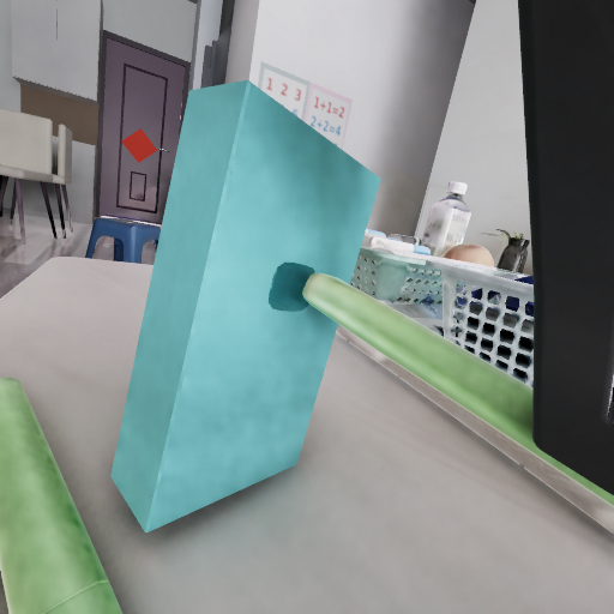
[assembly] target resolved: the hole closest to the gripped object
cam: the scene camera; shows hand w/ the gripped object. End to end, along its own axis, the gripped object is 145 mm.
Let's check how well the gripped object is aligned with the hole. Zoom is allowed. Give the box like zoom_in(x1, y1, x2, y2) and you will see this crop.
zoom_in(240, 140, 510, 410)
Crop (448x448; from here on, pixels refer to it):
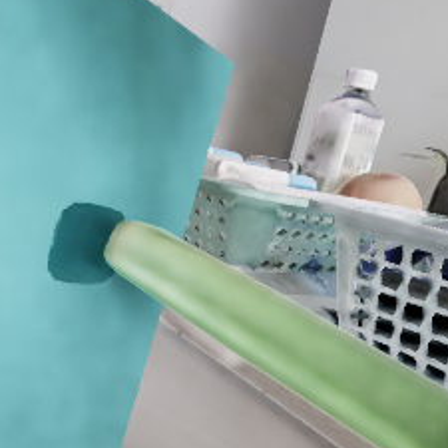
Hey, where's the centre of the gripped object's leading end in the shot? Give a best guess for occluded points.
(123, 239)
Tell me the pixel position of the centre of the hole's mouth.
(89, 244)
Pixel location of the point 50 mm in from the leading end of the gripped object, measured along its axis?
(384, 399)
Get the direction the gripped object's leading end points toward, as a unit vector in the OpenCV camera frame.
[-0.72, -0.48, 0.50]
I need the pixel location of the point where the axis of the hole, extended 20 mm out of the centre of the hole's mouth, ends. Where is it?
(177, 278)
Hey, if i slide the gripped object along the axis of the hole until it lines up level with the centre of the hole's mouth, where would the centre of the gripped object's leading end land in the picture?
(110, 235)
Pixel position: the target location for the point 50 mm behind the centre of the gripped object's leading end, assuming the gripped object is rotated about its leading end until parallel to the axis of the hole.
(408, 339)
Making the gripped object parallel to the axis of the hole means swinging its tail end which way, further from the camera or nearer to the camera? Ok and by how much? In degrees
nearer, 7°
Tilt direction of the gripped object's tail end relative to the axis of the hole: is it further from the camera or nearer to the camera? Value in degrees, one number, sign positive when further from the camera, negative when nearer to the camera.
7
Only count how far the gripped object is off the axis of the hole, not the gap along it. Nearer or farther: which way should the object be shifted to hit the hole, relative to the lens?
Nearer
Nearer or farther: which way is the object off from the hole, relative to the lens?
Farther
